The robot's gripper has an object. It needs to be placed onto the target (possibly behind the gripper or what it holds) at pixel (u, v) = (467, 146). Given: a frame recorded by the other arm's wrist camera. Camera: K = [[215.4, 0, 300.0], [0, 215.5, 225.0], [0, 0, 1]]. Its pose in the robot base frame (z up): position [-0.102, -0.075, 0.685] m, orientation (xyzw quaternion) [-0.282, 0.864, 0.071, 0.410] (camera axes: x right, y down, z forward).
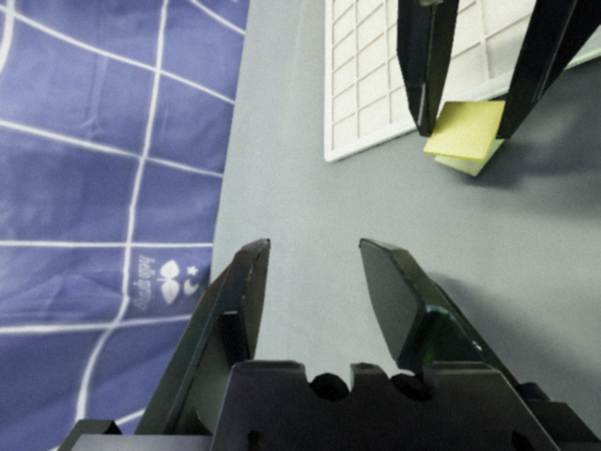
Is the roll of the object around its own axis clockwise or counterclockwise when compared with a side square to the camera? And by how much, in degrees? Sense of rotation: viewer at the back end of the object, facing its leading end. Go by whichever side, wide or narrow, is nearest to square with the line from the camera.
28.5° clockwise
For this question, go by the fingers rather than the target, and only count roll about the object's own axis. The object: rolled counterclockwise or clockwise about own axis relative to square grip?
Clockwise
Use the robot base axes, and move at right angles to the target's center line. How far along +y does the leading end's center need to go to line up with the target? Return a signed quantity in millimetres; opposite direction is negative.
-1.5
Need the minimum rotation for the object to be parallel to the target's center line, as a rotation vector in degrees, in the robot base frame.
[-5, 7, 0]
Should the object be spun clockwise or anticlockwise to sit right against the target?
clockwise
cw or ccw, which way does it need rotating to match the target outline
cw
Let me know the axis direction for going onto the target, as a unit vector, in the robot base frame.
[0.00, 0.00, -1.00]
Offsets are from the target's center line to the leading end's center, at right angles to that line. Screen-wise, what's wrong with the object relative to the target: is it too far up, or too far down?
It's too far down on the screen.
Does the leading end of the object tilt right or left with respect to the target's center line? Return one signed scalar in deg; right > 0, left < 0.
-8.5
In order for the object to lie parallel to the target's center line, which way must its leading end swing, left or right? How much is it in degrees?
8.5° right
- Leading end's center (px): [463, 131]
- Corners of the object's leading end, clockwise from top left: [446, 104], [511, 104], [483, 162], [423, 153]
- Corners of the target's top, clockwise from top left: [460, 120], [509, 131], [474, 175], [433, 159]
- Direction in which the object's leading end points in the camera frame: [0.64, 0.12, 0.76]
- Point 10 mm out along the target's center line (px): [463, 141]
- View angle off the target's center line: 24.9°
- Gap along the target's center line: 32.5 mm
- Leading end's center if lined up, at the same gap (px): [452, 125]
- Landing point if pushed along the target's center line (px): [477, 152]
